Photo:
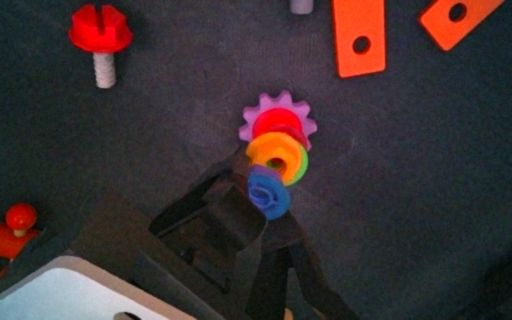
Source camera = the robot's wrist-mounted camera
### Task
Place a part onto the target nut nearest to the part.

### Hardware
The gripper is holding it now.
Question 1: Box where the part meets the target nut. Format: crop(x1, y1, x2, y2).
crop(190, 110, 340, 260)
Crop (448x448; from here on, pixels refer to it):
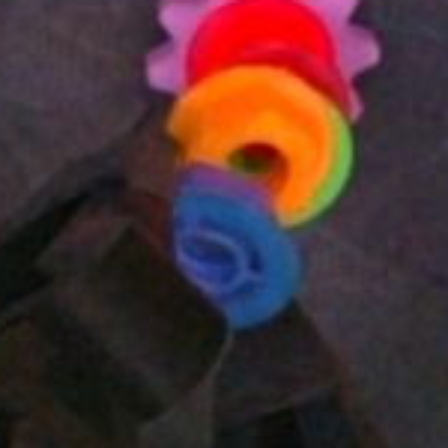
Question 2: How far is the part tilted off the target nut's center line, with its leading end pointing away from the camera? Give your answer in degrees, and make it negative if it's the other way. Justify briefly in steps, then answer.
Leading end at [213, 216]
10 mm back along its center line: [203, 254]
If it were straight, that would be at [217, 246]
The difference has a component of 7.2 px farther from the camera
At about 4.76 px/mm, that's 7.2 / 4.76 = 1.5 mm
Its tail end leans asin(1.5 / 10) = 9° that way, so its leading end points closer to the camera
Answer: -9
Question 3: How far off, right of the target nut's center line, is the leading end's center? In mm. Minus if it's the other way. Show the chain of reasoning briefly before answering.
Leading end at [213, 216], target nut at [255, 173]
Gap along the axis ≈ 9.4 mm
Pushed straight on, it lands at [209, 191]
Its miss has a component of 48.9 px left
Scale that way ≈ 5.24 px/mm
Offset = 48.9 / 5.24 = 9.3 mm
Answer: -9.3
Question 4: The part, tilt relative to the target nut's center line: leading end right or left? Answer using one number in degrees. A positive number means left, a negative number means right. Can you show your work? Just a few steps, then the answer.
Leading end at [213, 216]
10 mm back along its center line: [203, 254]
If it were straight, that would be at [217, 246]
The difference has a component of 15.4 px left
At about 5.65 px/mm, that's 15.4 / 5.65 = 2.7 mm
Its tail end leans asin(2.7 / 10) = 16° that way, so its leading end points right
Answer: -16
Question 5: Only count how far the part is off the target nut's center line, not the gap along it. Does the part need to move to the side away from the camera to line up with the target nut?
No
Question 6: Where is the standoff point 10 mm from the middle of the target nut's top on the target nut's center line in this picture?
[262, 200]
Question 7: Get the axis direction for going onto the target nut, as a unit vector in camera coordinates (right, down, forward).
[-0.07, -0.46, 0.88]
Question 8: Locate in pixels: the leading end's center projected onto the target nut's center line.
[261, 198]
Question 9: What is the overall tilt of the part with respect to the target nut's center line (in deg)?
18
